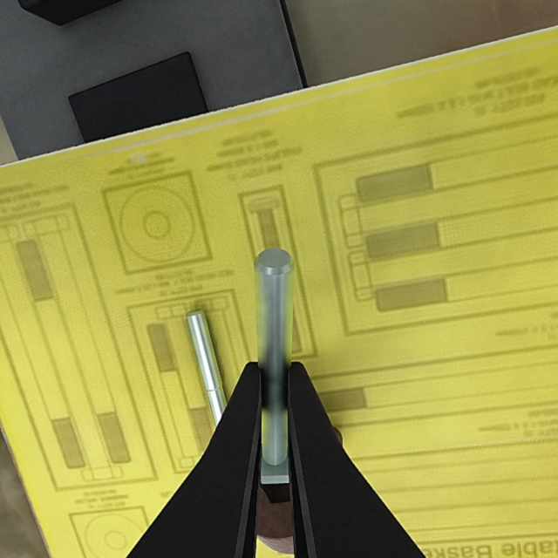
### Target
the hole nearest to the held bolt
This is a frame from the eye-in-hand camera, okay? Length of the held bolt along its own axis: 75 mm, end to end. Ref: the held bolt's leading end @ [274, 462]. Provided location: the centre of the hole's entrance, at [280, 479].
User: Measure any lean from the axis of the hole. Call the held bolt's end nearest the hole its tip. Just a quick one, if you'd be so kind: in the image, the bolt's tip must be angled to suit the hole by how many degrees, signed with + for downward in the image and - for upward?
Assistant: -8°
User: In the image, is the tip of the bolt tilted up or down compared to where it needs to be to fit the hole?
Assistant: down
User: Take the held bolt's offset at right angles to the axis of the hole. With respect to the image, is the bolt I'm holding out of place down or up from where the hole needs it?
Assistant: down
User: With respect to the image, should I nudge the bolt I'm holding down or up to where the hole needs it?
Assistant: up
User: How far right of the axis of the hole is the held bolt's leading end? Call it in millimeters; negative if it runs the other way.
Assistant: 3.7
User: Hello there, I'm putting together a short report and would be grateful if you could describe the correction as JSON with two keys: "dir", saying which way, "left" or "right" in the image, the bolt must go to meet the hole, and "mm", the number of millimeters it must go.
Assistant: {"dir": "left", "mm": 3.7}
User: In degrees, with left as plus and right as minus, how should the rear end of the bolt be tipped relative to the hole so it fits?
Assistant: +14°
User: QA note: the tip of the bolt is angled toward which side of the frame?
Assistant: Left
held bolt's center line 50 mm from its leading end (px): [274, 348]
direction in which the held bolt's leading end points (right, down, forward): [0.00, 0.76, 0.65]
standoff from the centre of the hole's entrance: 22.3 mm
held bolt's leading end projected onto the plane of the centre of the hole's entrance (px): [291, 487]
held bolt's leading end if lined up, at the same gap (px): [262, 454]
